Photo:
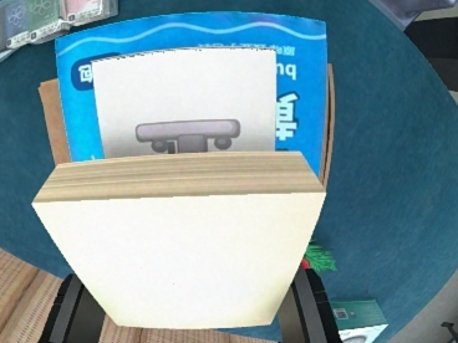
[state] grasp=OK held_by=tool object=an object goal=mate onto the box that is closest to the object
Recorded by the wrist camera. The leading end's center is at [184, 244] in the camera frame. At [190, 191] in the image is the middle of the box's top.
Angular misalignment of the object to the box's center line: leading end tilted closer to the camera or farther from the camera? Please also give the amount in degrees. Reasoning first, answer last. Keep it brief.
If it were straight, the object would be seen about 37° from end-on
It's seen about 50° from end-on
Its tail end leans 50 - 37 = 13° farther from the camera, so its leading end points closer to the camera
So: Closer, 13 degrees
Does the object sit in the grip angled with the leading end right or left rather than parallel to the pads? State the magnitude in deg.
0 degrees
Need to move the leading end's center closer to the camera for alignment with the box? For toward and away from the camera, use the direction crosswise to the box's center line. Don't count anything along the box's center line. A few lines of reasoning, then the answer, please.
Leading end at [184, 244], box at [190, 191]
Gap along the axis ≈ 17.9 mm
Pushed straight on, it lands at [187, 219]
Its miss has a component of 28.1 px farther from the camera
Scale that way ≈ 2.16 px/mm
Offset = 28.1 / 2.16 = 13.0 mm
So: Yes
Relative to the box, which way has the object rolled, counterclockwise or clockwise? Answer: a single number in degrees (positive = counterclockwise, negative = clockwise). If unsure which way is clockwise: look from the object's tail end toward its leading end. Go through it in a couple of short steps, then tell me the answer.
Across its leading end, its midline runs from [95, 245] to [281, 240]
Matched to the box, that would run from [95, 244] to [280, 241]
So it's rolled about 1° counterclockwise
So: +1
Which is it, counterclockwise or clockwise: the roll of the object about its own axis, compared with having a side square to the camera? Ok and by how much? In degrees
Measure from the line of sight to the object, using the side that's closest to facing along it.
Counterclockwise, 8 degrees
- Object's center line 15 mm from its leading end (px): [182, 280]
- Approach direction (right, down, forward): [0.04, -0.46, 0.89]
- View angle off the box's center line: 24 degrees
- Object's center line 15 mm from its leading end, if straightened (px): [182, 273]
